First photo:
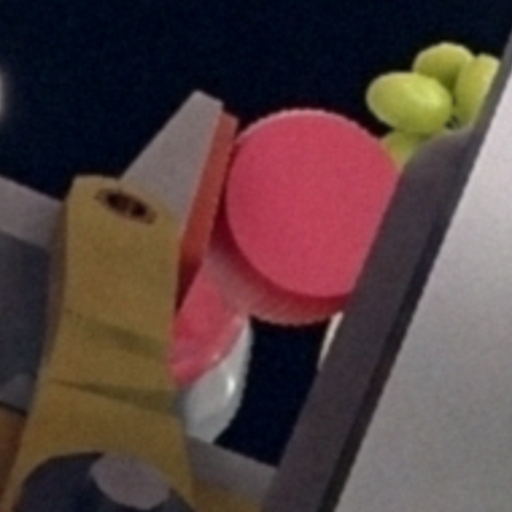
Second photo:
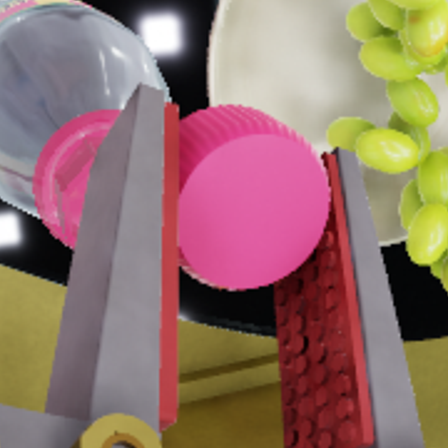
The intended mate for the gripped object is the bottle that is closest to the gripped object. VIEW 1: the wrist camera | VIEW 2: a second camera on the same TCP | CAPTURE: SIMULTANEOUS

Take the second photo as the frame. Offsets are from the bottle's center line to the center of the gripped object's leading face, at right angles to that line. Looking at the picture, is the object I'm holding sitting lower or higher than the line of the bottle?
higher
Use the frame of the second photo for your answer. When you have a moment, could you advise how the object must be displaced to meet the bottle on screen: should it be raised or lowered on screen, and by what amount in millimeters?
Lowered, 6 mm
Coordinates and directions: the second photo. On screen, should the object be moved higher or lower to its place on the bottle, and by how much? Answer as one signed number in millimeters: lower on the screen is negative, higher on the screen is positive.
-6 mm
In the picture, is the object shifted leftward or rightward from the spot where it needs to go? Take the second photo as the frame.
It's shifted rightward.
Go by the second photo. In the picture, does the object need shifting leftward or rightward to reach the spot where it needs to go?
It needs shifting leftward.
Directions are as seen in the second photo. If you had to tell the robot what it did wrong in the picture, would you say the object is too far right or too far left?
I'd say it's too far right.
